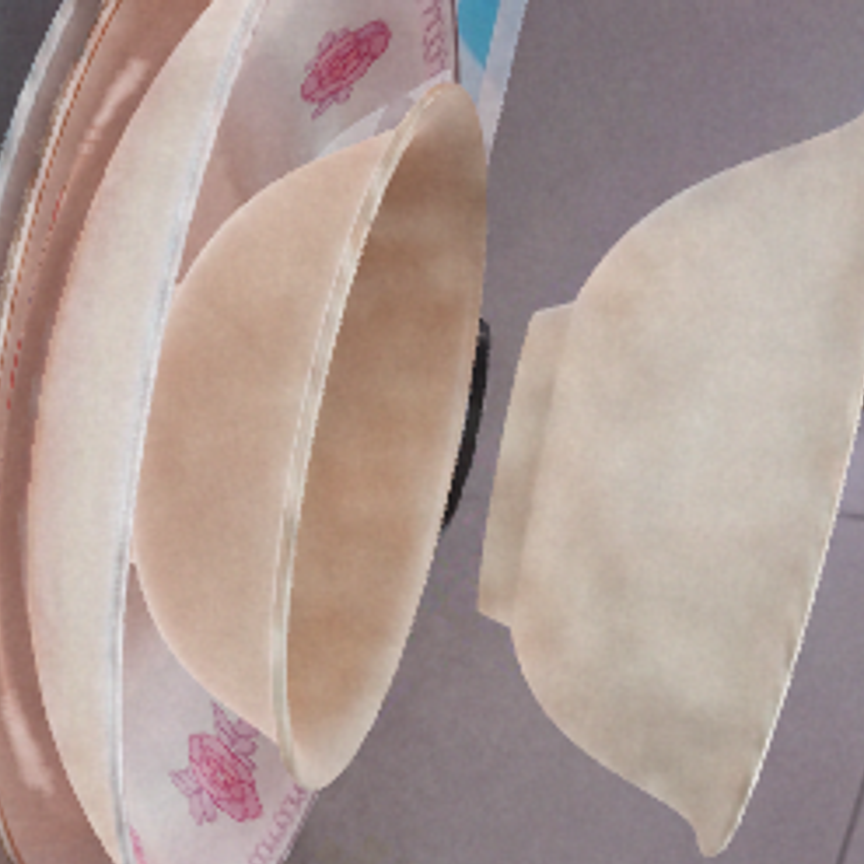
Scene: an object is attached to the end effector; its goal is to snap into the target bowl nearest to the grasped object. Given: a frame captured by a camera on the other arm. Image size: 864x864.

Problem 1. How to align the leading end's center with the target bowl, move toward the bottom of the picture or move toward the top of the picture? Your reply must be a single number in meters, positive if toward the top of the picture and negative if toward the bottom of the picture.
-0.001

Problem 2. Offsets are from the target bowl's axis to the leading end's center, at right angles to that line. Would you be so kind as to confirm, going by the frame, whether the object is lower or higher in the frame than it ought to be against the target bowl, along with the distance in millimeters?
Higher, 1 mm

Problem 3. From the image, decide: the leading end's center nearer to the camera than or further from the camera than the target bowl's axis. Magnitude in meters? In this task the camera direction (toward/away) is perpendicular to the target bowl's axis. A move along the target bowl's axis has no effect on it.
Can't tell exactly from this view: somewhere between 0.011 m nearer and 0.001 m further. I'd look again from closer, or from another side.

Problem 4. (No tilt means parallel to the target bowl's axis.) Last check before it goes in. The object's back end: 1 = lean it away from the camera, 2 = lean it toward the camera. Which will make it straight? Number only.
2

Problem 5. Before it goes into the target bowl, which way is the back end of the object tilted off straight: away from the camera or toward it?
The back end is tilted 5° away from the camera.
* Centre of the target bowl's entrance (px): (392, 456)
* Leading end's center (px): (507, 466)
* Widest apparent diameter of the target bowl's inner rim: 668 px
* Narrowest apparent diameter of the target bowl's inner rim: 137 px
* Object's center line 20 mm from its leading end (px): (636, 479)
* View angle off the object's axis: 86°

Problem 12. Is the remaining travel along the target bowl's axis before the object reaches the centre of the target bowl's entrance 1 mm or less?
No
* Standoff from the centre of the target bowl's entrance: 0.019 m
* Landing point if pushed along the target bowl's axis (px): (392, 449)
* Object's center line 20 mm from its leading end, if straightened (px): (634, 485)
